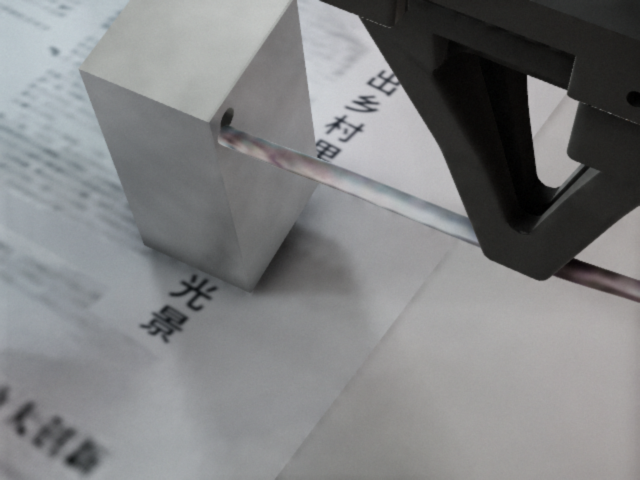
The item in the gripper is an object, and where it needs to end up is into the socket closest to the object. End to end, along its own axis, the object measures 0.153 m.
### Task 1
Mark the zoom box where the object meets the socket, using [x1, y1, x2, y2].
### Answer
[170, 80, 300, 210]
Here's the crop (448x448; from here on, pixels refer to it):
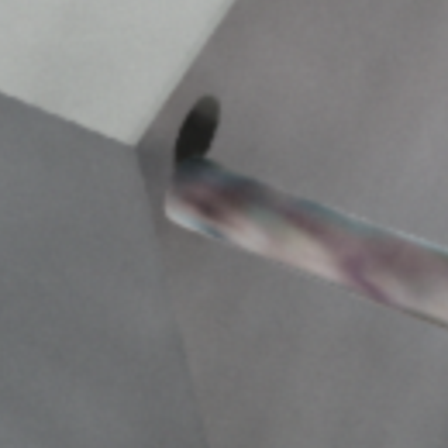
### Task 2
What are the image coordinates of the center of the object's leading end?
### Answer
[182, 187]
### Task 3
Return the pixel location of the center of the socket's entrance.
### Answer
[196, 134]
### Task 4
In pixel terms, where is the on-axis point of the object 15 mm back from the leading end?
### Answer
[377, 260]
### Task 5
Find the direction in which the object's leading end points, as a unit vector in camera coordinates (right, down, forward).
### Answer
[-0.87, -0.34, 0.34]
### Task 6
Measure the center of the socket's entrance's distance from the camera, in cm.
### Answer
30.7 cm
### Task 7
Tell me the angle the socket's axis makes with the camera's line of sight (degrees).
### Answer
67 deg
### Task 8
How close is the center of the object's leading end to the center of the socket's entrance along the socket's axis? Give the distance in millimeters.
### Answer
1 mm
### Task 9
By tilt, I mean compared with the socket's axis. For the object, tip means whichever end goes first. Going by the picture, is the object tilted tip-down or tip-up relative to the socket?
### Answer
tip-down
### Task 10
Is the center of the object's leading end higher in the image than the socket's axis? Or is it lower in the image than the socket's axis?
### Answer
Lower
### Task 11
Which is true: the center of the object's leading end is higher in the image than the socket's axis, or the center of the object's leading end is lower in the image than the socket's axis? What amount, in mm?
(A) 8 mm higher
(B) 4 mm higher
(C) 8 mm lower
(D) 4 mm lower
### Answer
D
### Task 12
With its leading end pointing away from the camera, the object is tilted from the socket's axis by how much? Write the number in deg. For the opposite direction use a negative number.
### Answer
3
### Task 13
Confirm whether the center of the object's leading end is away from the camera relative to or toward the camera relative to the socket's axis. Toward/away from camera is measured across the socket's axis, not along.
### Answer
Toward
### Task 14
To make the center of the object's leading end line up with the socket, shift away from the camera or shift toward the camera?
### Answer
Away
